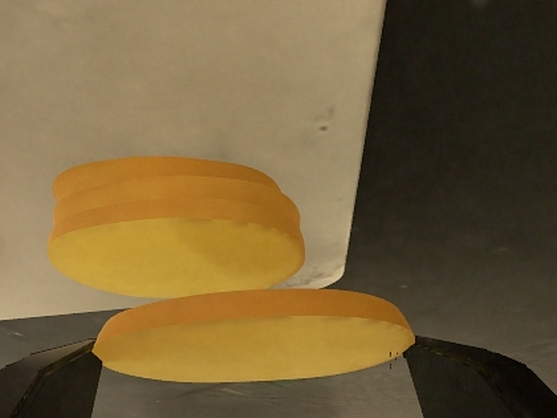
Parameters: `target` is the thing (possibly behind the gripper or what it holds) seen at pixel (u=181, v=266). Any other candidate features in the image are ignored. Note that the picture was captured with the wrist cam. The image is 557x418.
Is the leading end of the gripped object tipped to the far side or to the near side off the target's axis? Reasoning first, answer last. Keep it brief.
If it were straight, the gripped object would be seen about 73° from end-on
It's seen about 71° from end-on
Its rear end leans 73 - 71 = 2° to the near side, so its leading end points to the far side
=> Far side
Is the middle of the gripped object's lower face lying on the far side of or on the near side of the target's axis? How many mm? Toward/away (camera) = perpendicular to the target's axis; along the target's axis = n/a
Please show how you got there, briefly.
Leading end at (252, 332), target at (181, 266)
Gap along the axis ≈ 26.2 mm
Pushed straight on, it lands at (247, 235)
Its miss has a component of 30.4 px to the near side
Scale that way ≈ 1.67 px/mm
Offset = 30.4 / 1.67 = 18.2 mm
=> 18.2 mm to the near side
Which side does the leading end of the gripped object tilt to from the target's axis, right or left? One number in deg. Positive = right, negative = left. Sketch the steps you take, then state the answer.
Leading end at (252, 332)
10 mm back along its center line: (254, 374)
If it were straight, that would be at (254, 374)
The difference has a component of 0.0 px right
At about 4.36 px/mm, that's 0.0 / 4.36 = 0.0 mm
Its rear end leans asin(0.0 / 10) = 0° that way
=> 0
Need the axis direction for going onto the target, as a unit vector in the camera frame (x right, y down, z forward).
[-0.04, -0.94, 0.35]
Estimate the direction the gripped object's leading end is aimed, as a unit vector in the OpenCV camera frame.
[-0.04, -0.93, 0.38]
